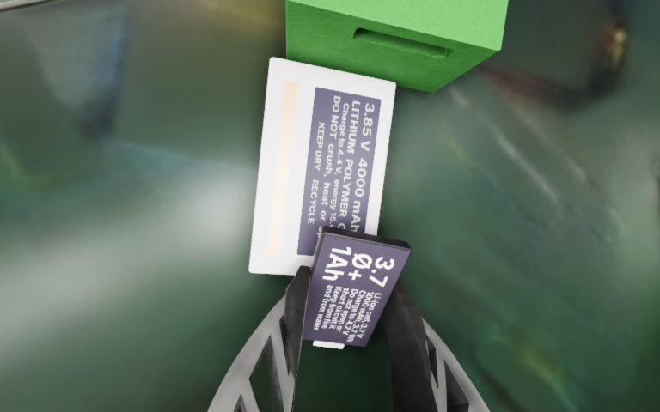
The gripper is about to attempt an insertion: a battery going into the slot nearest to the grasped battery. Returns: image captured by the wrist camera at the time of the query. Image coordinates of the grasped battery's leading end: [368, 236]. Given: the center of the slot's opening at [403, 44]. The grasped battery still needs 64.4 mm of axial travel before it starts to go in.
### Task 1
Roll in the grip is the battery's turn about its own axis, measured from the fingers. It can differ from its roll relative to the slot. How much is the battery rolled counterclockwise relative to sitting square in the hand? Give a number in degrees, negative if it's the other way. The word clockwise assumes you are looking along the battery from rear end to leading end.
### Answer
0
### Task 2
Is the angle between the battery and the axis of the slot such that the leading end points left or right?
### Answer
right
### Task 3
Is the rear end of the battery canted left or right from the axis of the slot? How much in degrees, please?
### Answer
left, 12°
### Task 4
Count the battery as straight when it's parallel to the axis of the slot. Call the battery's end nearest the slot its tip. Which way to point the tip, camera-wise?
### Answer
Away from the camera.
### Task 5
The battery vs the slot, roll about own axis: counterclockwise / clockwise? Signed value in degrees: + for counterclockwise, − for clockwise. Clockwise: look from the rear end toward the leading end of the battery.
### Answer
+1
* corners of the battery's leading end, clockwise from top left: [322, 223], [409, 241], [414, 249], [323, 231]
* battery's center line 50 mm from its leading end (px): [330, 335]
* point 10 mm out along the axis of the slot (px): [399, 75]
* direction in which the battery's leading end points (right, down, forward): [0.26, -0.88, -0.40]
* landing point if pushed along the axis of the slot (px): [393, 43]
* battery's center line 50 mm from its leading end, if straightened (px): [350, 376]
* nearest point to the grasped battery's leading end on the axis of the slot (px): [378, 238]
